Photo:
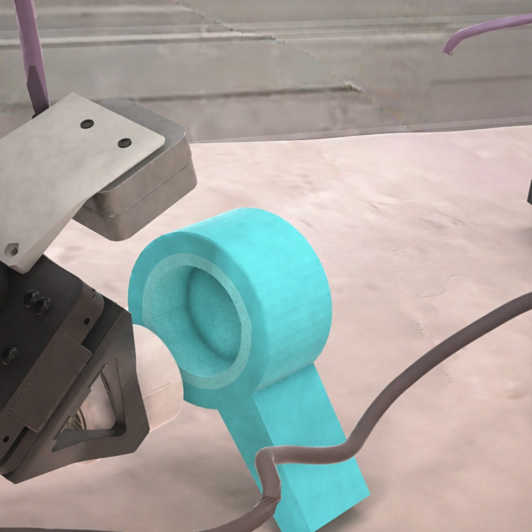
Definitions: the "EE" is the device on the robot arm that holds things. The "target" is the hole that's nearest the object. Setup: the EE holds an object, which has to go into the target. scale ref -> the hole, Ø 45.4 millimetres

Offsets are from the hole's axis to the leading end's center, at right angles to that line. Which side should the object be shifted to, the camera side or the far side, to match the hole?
The camera side, 25.3 mm.
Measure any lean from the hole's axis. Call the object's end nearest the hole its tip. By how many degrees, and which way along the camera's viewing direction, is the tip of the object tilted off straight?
10° toward the camera
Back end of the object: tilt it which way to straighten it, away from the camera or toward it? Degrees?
Toward the camera, 10°
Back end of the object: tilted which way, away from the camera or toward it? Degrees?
Away from the camera, 10°
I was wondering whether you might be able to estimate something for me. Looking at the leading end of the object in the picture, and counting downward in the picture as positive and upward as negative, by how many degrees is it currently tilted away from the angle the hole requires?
-2°
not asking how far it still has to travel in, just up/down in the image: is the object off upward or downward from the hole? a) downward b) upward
a
